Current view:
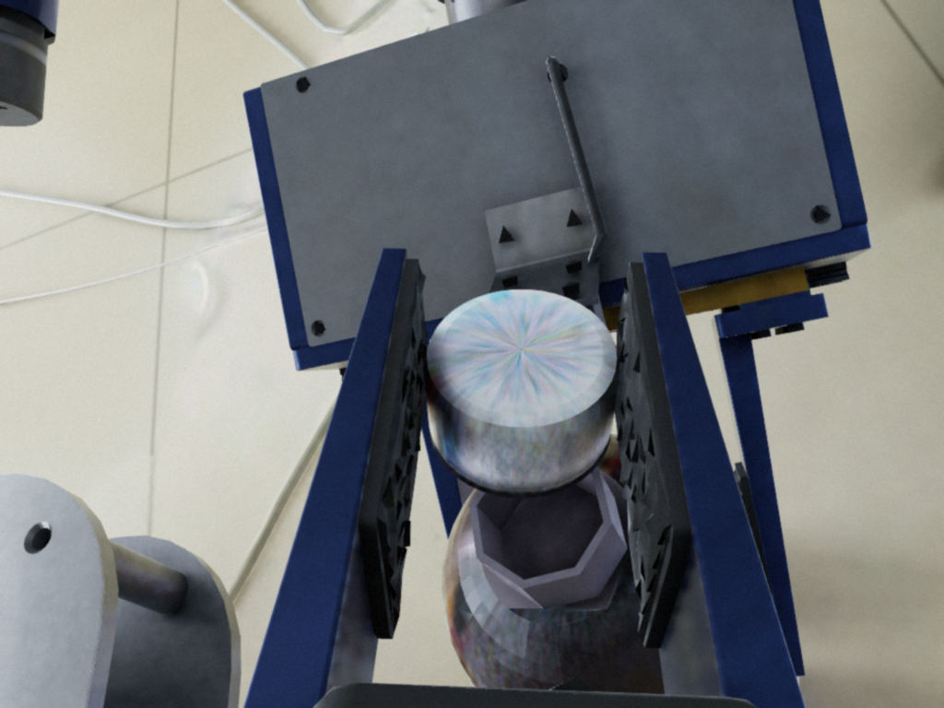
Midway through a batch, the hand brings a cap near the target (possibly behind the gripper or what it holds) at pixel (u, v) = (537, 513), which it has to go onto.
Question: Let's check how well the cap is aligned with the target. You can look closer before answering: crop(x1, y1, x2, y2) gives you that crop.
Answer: crop(310, 270, 710, 670)
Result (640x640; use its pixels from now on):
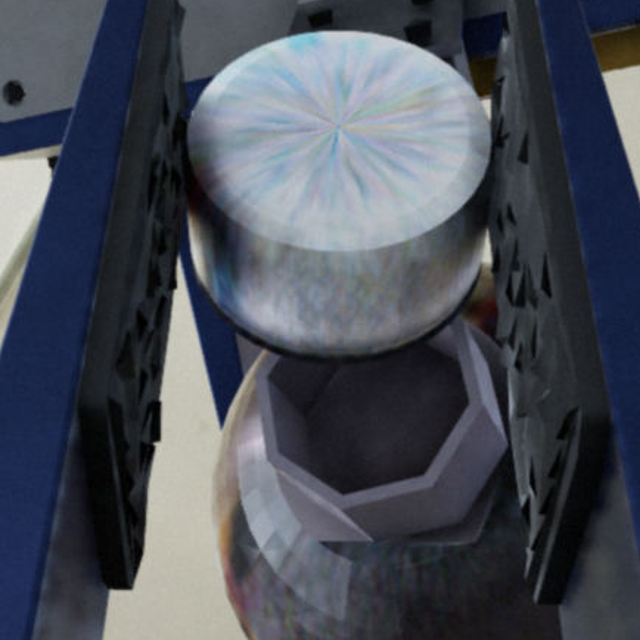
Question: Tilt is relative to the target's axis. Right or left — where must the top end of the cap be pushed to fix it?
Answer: It must be pushed to the left.
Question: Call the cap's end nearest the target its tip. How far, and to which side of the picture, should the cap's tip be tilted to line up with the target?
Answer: 16° to the right
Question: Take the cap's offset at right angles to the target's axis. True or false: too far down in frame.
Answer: False
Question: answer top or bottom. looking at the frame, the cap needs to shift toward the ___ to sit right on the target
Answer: bottom
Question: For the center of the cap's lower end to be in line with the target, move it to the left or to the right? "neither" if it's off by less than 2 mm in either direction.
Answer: neither
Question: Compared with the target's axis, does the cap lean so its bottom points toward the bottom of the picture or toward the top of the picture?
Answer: down
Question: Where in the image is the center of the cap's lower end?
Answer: (336, 242)
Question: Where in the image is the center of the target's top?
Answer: (364, 389)
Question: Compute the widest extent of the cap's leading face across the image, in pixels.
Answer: 290 px
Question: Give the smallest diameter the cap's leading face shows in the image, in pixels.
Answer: 227 px
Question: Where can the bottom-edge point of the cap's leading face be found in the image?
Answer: (341, 365)
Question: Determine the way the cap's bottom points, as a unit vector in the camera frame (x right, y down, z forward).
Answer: [0.04, 0.69, 0.73]
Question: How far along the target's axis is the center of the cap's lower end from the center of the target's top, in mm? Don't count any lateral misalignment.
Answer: 10 mm
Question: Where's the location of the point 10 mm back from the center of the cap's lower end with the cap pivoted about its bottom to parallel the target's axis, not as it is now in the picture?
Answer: (309, 201)
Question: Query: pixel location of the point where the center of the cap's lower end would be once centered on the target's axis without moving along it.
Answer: (340, 357)
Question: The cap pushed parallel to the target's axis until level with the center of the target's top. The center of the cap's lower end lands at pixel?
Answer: (359, 277)
